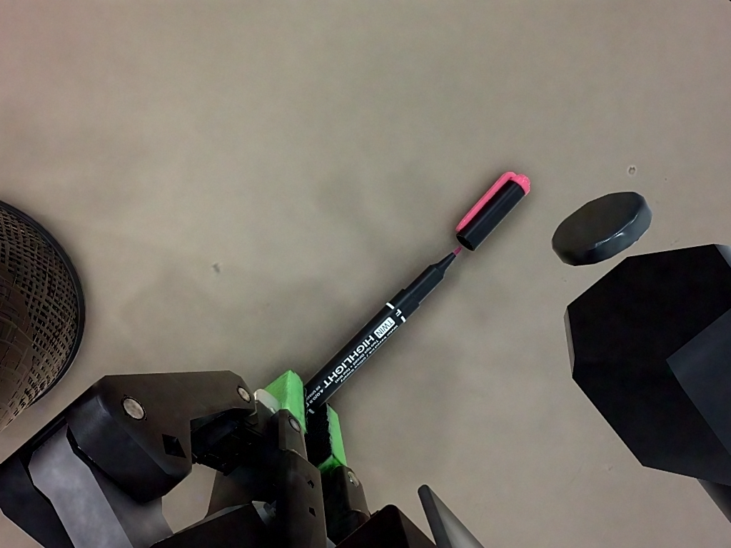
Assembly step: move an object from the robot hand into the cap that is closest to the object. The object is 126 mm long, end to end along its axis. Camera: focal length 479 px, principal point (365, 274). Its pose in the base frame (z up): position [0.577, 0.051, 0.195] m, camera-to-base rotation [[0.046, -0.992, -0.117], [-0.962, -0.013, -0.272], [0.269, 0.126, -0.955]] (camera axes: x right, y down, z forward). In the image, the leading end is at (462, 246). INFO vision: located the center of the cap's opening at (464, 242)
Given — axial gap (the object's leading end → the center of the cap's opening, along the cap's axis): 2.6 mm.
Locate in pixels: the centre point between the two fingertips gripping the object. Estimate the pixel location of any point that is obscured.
(294, 411)
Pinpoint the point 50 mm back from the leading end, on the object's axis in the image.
(378, 329)
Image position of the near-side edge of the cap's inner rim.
(467, 240)
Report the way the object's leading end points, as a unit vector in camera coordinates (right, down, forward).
[0.71, -0.69, 0.14]
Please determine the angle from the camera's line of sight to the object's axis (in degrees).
71°
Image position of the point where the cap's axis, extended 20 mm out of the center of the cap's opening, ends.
(433, 276)
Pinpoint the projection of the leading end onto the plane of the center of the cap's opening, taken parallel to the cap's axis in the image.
(466, 242)
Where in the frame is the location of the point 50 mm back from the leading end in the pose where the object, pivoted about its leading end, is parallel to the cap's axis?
(381, 332)
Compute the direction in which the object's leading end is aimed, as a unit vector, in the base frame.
[0.70, -0.71, -0.03]
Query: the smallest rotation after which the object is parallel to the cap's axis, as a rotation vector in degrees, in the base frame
[-1, -1, 3]
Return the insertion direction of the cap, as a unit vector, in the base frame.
[0.73, -0.68, 0.00]
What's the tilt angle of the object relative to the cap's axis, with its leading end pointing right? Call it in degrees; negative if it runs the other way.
2
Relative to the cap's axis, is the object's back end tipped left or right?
Left
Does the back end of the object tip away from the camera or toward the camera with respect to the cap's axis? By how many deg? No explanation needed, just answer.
Toward, 3°
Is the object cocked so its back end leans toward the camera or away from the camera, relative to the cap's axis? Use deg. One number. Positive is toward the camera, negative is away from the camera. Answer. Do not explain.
3
